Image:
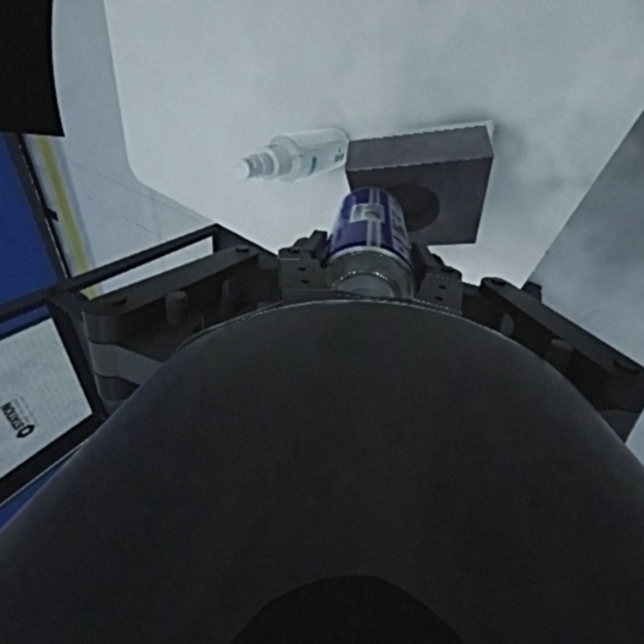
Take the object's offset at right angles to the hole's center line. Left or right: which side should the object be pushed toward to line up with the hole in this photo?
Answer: right
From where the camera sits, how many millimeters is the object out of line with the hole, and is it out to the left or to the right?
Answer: 24 mm, to the left
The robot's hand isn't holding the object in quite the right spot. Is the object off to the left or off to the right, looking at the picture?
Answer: It's off to the left.
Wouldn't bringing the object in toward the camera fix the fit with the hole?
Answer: No
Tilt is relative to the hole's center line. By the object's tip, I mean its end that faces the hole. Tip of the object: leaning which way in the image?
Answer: Left
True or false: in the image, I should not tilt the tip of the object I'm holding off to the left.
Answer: True
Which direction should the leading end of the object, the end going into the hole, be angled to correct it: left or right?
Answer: right
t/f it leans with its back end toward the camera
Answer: true
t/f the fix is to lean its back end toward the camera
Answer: false
